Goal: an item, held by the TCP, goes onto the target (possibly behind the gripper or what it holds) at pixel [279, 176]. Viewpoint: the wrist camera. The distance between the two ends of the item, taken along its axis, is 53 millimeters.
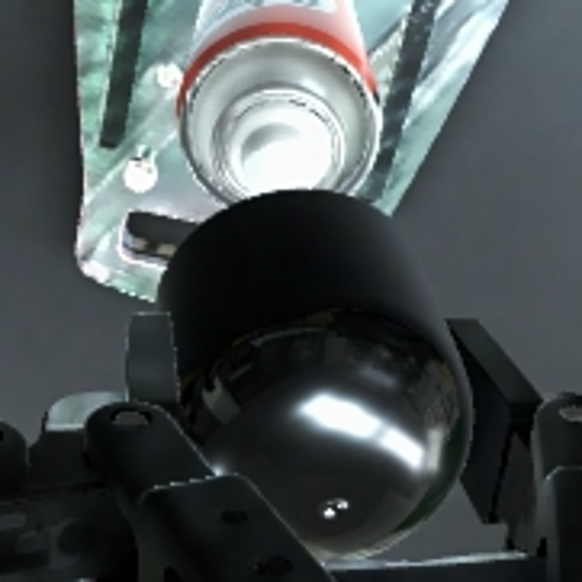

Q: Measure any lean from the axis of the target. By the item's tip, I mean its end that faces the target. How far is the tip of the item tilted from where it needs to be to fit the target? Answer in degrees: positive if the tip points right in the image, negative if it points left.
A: -7°
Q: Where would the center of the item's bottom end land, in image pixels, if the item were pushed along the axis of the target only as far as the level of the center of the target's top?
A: [290, 212]
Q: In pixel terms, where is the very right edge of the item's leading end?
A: [423, 297]
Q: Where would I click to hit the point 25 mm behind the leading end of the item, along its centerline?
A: [309, 392]
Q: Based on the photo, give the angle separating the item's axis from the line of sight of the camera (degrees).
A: 36°
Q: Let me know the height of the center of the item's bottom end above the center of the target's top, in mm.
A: 39 mm
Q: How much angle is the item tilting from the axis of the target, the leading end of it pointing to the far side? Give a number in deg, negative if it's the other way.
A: -2
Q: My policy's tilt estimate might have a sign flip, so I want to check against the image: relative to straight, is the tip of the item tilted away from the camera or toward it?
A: The tip is tilted toward the camera.
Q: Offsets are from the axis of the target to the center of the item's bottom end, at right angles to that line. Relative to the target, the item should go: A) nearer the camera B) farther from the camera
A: A
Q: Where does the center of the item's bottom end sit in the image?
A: [291, 308]
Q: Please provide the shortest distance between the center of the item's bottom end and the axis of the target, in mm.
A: 10 mm
